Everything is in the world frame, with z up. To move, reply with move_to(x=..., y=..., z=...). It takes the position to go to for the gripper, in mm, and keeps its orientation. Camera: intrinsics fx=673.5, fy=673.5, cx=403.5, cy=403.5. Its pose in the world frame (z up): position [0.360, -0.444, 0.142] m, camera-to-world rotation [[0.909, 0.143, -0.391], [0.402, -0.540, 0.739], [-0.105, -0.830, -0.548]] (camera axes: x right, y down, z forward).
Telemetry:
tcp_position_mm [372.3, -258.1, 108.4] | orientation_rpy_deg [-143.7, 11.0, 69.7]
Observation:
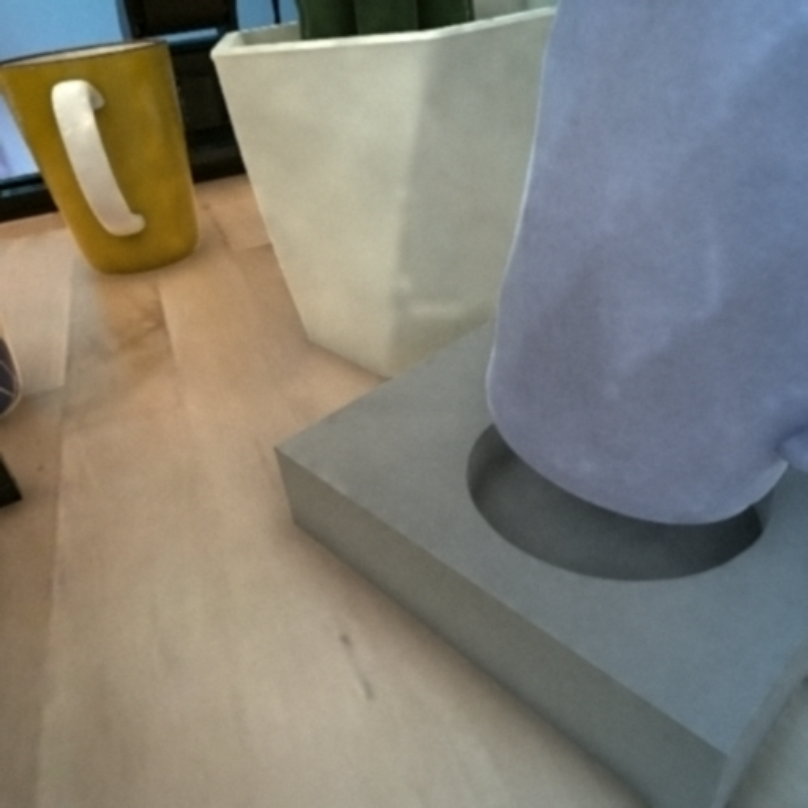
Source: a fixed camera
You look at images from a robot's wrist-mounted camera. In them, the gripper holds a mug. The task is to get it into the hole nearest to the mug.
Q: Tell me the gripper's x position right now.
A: 372.3
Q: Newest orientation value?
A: [-143.7, 11.0, 69.7]
